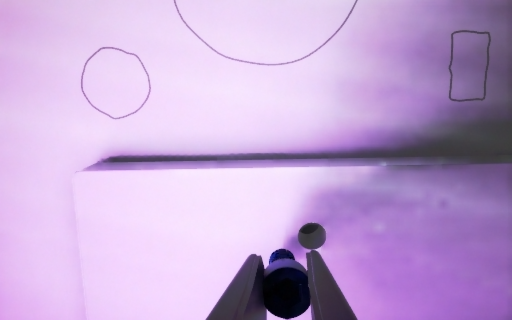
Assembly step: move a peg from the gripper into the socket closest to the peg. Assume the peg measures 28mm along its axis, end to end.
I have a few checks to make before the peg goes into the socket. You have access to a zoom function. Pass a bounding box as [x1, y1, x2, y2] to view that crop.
[210, 160, 370, 320]
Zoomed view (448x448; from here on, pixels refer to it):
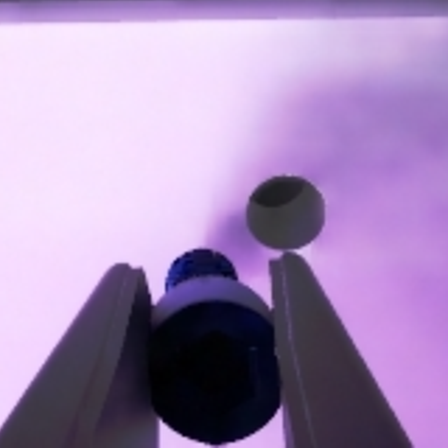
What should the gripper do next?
Swing the peg's tail end 9° away from the viewer, pivoting on its leading end. Shift the peg 11 mm to the right and 3 mm toward the viewer. Then push it straight in.
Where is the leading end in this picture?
(201, 283)
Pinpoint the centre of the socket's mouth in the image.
(286, 213)
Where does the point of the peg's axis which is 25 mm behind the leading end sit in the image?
(214, 361)
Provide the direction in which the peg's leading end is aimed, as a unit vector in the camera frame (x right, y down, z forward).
[0.02, -0.01, 1.00]
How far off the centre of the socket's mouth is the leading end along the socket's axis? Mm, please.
7 mm
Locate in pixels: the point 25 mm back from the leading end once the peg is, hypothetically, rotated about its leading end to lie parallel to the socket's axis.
(217, 408)
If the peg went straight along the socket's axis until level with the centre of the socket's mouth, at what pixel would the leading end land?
(198, 256)
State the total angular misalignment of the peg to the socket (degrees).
10°
